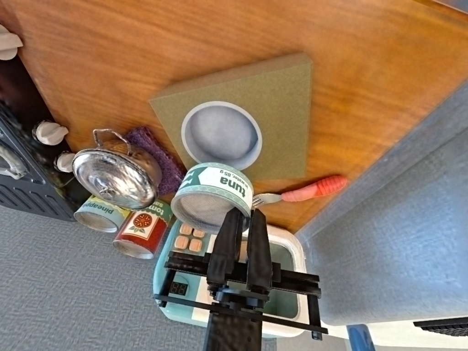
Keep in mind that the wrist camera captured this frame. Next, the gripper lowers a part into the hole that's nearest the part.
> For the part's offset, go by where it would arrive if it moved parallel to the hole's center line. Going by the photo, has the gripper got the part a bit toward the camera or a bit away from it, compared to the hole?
A bit away from the camera, 29.2 mm.
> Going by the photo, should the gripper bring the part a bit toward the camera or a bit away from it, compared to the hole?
A bit toward the camera, 29.2 mm.
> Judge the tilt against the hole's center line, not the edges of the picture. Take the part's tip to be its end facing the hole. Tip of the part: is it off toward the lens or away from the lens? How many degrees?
Toward the lens, 3°
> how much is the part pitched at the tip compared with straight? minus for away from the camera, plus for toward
+3°
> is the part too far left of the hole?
no
